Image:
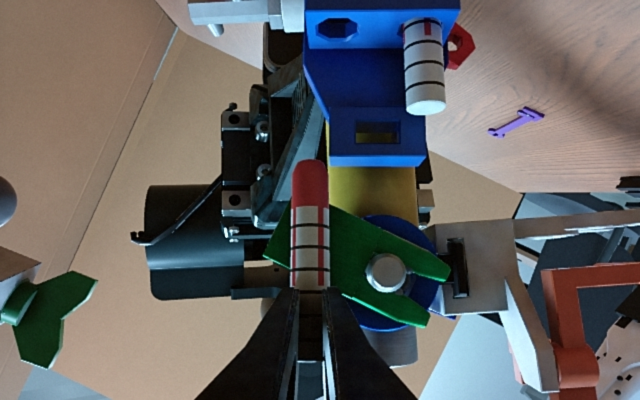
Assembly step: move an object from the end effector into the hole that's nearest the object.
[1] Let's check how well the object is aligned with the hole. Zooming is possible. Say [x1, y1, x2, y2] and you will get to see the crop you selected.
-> [90, 0, 470, 380]
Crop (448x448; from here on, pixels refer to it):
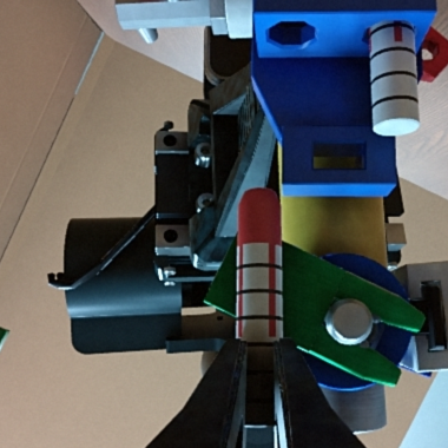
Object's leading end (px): (259, 192)
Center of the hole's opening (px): (292, 35)
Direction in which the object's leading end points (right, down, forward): [0.00, -0.97, 0.25]
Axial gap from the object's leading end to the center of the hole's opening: 31.6 mm
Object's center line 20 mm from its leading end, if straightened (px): (259, 288)
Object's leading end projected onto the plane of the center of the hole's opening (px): (259, 50)
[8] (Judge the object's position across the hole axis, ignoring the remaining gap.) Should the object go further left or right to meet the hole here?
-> right
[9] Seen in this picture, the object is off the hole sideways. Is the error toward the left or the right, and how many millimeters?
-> Toward the left, 6.9 mm
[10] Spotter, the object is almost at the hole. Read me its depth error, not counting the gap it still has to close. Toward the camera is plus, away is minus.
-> -6.3 mm
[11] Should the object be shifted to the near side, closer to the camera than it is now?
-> Yes
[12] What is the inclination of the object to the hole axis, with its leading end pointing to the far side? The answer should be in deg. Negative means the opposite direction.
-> 6
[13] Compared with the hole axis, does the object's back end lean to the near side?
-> Yes
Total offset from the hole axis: 9.4 mm
